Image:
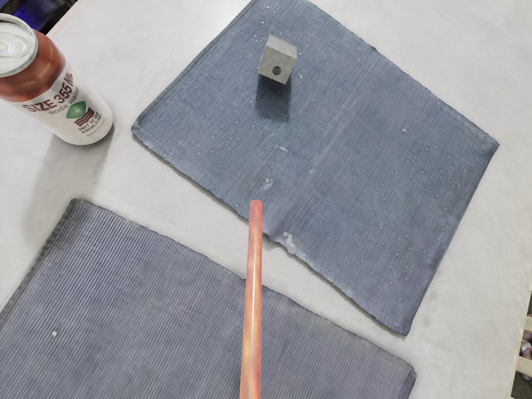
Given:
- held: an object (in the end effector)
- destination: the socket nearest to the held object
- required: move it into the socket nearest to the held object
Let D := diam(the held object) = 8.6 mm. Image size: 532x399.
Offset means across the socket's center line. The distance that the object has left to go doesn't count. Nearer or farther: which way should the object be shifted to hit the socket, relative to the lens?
Nearer
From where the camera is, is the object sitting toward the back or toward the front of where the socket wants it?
back
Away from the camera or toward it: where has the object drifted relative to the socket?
Away from it
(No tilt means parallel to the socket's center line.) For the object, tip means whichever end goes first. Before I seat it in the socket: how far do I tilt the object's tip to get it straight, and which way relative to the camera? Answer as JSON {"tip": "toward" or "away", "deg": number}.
{"tip": "toward", "deg": 2}
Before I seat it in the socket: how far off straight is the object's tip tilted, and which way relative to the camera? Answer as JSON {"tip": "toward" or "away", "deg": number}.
{"tip": "away", "deg": 2}
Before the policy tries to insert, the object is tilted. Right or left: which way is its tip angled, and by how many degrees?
Left, 5 degrees
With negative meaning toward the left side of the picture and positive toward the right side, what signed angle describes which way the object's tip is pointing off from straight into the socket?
-5°
